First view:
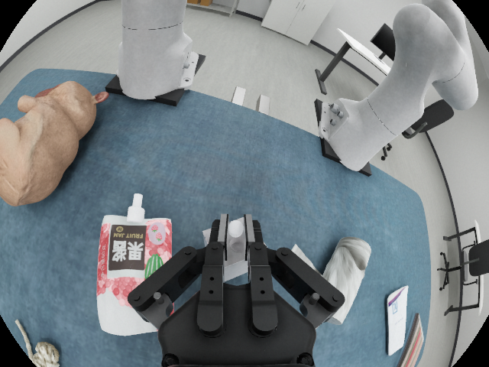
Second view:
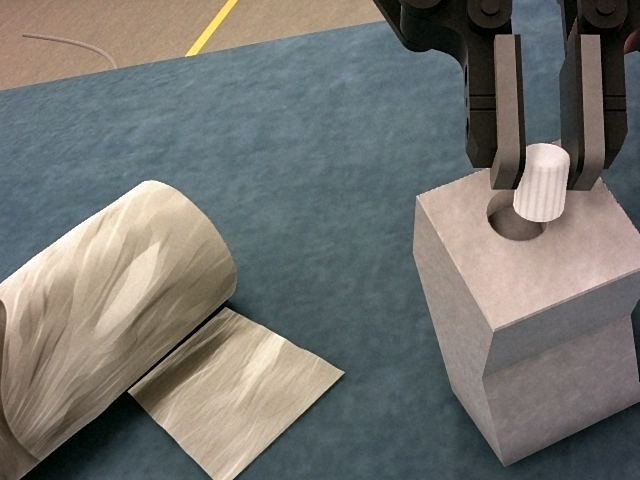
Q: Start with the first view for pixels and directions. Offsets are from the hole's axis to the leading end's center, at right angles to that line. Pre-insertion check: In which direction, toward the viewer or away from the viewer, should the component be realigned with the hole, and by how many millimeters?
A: Toward the viewer, 7 mm
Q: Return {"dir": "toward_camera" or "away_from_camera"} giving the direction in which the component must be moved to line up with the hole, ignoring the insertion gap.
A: {"dir": "toward_camera"}
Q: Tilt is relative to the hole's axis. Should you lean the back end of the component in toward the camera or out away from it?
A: away
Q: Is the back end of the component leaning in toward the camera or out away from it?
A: toward
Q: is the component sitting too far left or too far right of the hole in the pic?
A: too far left
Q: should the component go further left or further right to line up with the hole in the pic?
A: further right
